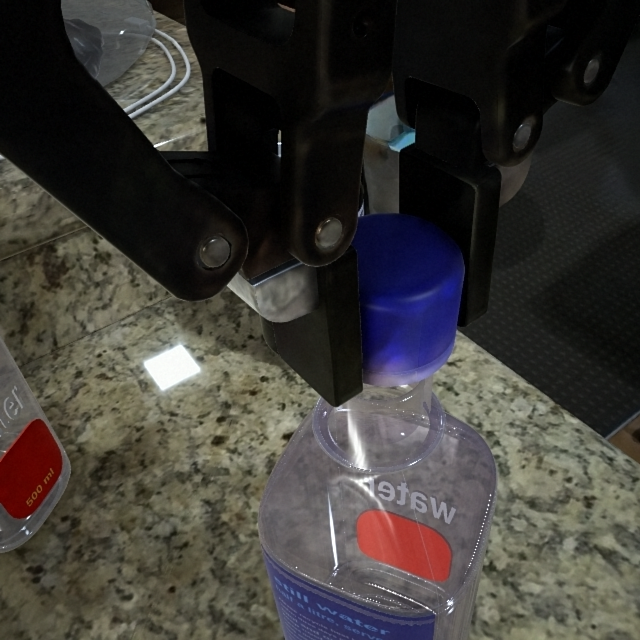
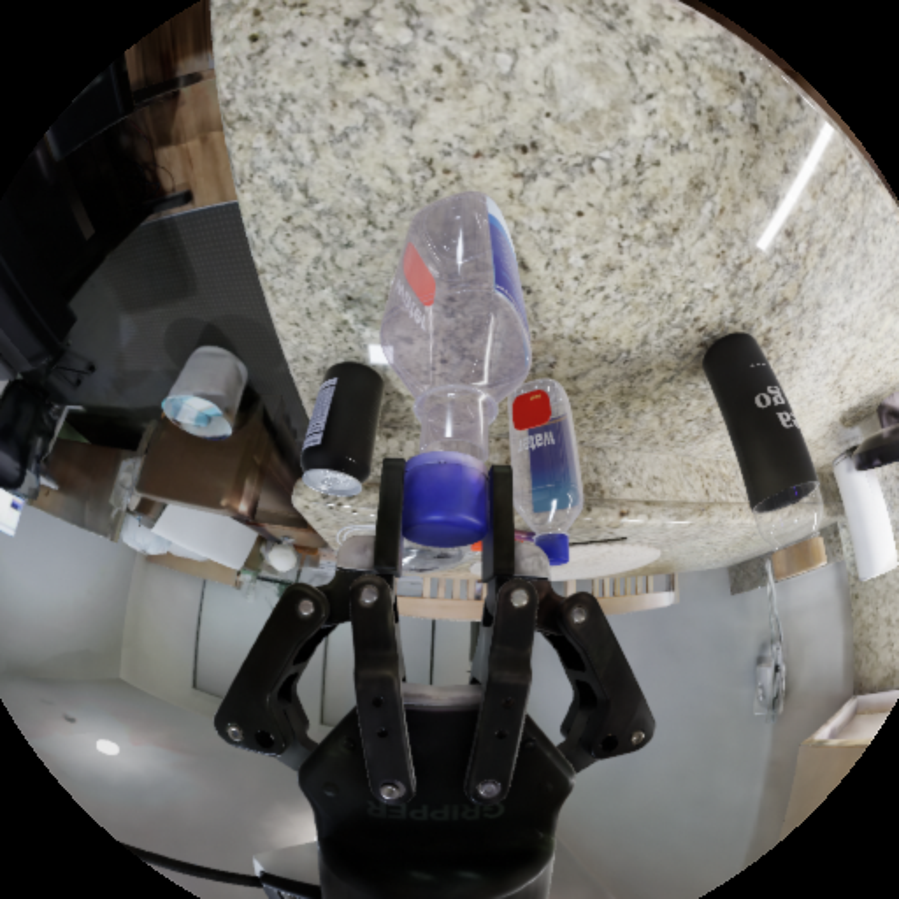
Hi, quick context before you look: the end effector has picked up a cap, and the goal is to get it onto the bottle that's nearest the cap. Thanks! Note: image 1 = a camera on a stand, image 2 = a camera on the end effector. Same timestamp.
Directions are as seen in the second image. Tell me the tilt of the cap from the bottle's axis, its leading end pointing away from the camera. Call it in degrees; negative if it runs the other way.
4
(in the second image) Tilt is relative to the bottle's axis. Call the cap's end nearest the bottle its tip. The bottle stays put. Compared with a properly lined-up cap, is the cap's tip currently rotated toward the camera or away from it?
The tip is rotated 4° away from the camera.
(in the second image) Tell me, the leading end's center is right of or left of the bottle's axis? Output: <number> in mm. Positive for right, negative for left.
-2.9
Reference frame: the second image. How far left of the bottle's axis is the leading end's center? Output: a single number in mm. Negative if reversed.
2.9
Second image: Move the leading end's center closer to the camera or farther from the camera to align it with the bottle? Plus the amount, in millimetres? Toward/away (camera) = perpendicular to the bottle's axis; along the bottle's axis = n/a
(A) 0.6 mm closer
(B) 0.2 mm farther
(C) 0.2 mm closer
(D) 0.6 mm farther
A
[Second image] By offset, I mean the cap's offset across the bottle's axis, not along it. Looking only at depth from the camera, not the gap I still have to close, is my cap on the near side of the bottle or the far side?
It's on the far side.
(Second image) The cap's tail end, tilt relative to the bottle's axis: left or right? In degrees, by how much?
1 degree right
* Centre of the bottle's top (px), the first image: (377, 363)
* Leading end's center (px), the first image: (384, 332)
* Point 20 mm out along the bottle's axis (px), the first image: (376, 296)
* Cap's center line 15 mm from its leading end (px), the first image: (387, 283)
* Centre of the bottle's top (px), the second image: (453, 455)
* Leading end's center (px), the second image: (444, 473)
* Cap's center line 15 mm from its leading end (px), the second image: (443, 512)
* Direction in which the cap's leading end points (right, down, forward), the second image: [0.02, -0.84, 0.54]
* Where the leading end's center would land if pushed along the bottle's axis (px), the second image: (445, 455)
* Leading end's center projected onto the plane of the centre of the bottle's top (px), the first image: (384, 355)
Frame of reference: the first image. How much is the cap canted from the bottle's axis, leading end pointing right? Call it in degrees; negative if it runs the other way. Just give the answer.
-2
